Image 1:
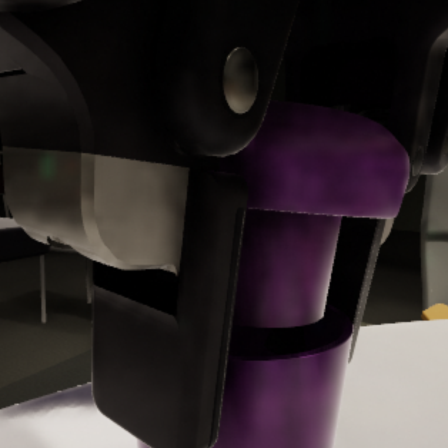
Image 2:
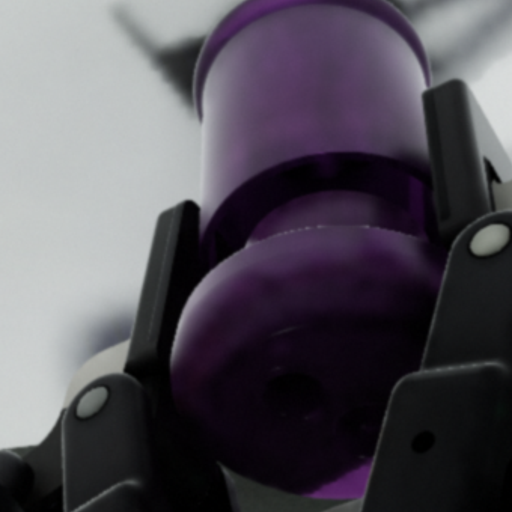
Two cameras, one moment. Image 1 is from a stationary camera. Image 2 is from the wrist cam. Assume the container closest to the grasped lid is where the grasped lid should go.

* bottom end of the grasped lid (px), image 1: (244, 302)
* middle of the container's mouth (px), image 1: (239, 314)
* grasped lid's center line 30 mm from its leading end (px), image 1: (265, 122)
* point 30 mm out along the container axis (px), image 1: (248, 143)
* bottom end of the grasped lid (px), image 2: (338, 265)
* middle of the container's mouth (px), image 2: (335, 263)
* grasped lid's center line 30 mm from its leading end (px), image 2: (341, 417)
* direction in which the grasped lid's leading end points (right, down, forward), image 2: [-0.02, -0.65, 0.76]
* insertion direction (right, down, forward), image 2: [-0.09, -0.64, 0.76]
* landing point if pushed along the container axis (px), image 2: (336, 252)
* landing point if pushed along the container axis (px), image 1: (244, 317)
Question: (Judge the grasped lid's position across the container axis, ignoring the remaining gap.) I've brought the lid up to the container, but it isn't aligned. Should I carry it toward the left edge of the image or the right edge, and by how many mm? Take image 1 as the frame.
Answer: The left edge, 1 mm
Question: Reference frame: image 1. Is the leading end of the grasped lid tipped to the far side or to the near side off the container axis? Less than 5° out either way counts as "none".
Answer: none
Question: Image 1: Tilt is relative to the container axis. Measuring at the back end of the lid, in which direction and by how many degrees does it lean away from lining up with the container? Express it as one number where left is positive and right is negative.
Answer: -3°
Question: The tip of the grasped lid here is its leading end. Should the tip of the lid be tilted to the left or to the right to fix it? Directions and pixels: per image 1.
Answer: The tip should be tilted to the right.
